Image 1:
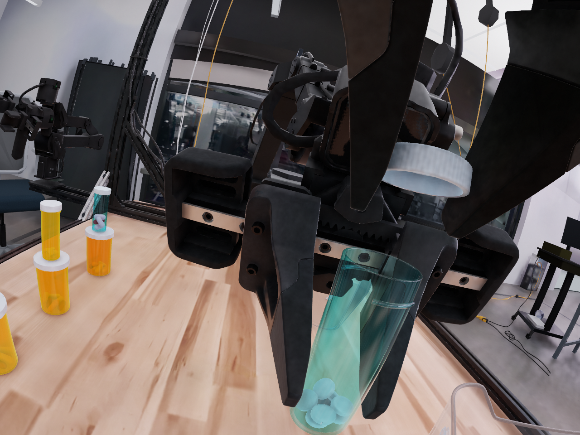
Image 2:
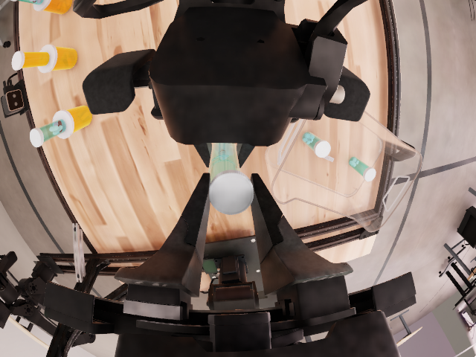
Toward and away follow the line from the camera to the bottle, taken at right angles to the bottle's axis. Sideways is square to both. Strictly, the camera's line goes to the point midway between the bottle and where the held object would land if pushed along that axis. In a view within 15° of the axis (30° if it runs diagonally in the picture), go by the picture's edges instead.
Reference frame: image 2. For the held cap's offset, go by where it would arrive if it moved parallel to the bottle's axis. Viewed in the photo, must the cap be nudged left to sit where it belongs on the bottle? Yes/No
Yes

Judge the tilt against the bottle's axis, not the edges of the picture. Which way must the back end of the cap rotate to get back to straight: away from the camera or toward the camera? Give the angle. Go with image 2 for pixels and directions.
Away from the camera, 10°

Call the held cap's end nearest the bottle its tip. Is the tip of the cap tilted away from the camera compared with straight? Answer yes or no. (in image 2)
yes
